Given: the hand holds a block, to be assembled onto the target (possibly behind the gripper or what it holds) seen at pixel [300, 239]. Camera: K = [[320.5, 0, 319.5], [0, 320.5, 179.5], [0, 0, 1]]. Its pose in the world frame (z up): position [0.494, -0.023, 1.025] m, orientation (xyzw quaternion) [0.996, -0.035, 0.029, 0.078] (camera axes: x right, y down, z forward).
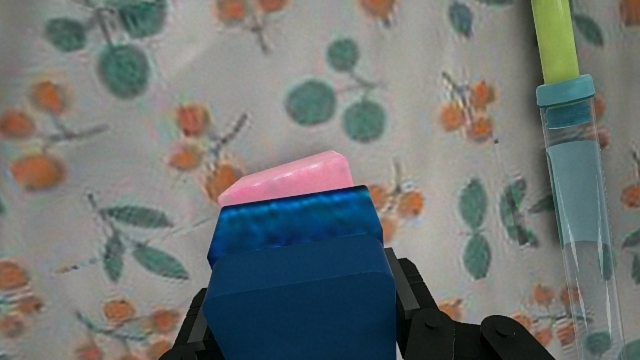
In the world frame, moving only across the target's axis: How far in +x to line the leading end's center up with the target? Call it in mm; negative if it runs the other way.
-2.2

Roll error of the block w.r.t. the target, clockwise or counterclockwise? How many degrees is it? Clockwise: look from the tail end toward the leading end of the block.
7.8° clockwise

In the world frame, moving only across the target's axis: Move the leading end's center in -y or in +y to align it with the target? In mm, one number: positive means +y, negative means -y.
-0.8

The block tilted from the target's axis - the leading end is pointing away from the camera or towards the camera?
Towards

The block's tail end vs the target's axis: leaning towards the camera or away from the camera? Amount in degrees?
21.4° away

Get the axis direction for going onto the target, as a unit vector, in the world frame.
[0.00, 0.00, -1.00]

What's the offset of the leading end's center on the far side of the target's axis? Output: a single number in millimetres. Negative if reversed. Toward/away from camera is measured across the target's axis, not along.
-0.9
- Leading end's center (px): [305, 247]
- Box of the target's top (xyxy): [213, 156, 380, 317]
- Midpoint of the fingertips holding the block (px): [306, 279]
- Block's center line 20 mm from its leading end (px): [307, 279]
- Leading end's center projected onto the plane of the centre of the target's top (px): [304, 237]
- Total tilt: 21.5°
